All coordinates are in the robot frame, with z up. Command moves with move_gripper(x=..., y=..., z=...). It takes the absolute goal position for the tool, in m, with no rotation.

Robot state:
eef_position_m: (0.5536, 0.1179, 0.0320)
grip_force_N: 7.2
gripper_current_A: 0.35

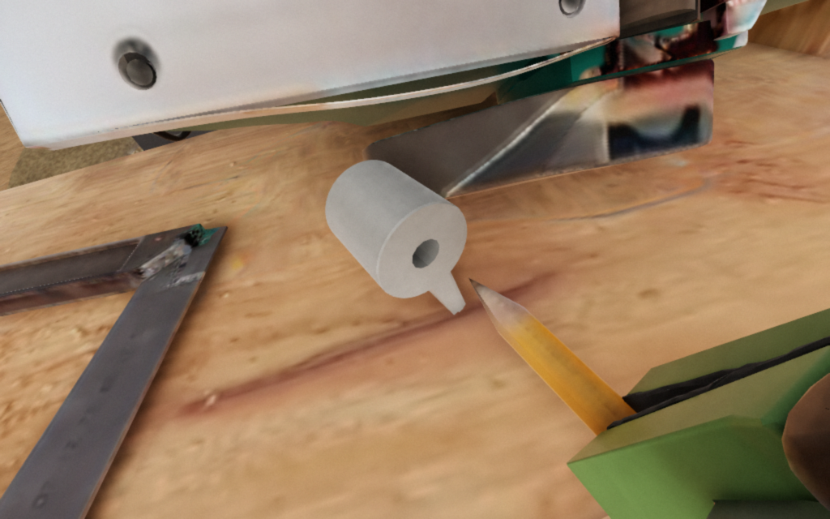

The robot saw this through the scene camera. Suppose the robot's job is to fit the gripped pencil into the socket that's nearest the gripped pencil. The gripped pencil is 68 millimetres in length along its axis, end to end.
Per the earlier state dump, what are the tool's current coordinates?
(0.5536, 0.1179, 0.0320)
